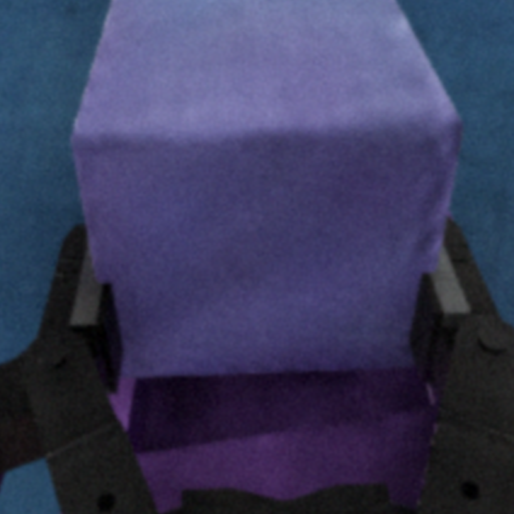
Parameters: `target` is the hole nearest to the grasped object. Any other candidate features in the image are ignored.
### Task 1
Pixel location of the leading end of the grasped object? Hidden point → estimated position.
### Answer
(255, 255)

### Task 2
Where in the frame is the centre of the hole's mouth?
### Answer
(267, 305)

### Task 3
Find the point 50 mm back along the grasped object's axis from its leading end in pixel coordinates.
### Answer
(254, 106)

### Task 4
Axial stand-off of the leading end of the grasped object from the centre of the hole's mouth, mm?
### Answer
13.5 mm

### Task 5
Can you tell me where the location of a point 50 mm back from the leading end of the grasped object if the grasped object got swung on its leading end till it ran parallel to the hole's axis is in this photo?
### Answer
(203, 103)

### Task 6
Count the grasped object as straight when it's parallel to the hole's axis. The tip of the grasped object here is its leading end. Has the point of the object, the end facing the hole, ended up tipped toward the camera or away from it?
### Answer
Away from it

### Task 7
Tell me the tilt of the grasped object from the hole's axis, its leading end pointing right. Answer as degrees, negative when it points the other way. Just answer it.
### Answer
-13

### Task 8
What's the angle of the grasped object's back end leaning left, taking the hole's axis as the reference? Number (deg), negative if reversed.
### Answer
-13

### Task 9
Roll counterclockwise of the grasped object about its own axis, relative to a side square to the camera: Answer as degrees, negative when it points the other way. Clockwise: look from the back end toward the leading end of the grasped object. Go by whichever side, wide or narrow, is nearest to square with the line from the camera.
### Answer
3

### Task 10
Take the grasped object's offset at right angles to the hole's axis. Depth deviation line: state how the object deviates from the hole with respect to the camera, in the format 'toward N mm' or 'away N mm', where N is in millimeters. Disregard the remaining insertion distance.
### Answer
away 5.0 mm
